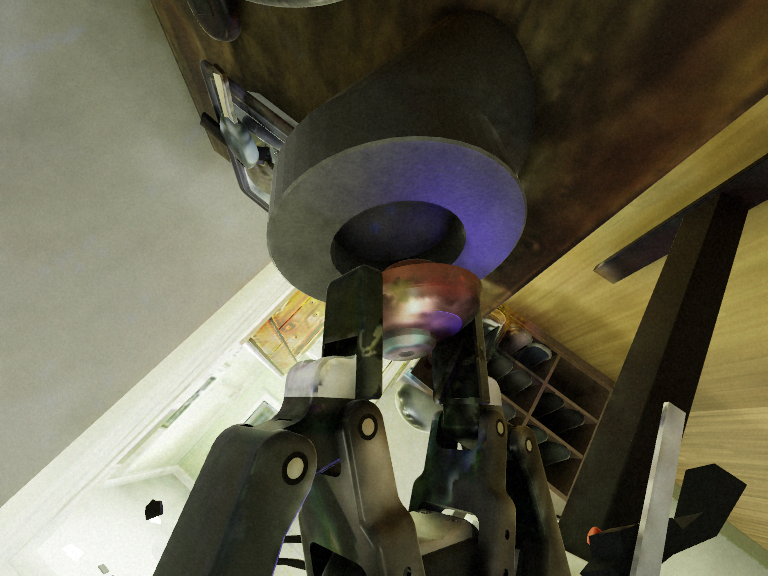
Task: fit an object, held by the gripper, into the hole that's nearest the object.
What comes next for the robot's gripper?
Shift the object 3 mm left and 3 mm toward the camera. Then push it straight in.

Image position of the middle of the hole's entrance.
(398, 251)

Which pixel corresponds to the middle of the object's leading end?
(410, 276)

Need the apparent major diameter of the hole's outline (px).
137 px

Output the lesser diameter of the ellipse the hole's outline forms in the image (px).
84 px

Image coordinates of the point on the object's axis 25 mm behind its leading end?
(420, 337)

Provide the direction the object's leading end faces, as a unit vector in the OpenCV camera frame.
[-0.09, -0.85, 0.52]

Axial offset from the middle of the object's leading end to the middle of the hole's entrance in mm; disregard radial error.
10 mm

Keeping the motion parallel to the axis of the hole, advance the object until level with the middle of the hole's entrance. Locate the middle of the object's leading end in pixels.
(406, 254)

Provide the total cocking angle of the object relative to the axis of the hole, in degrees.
1 degree
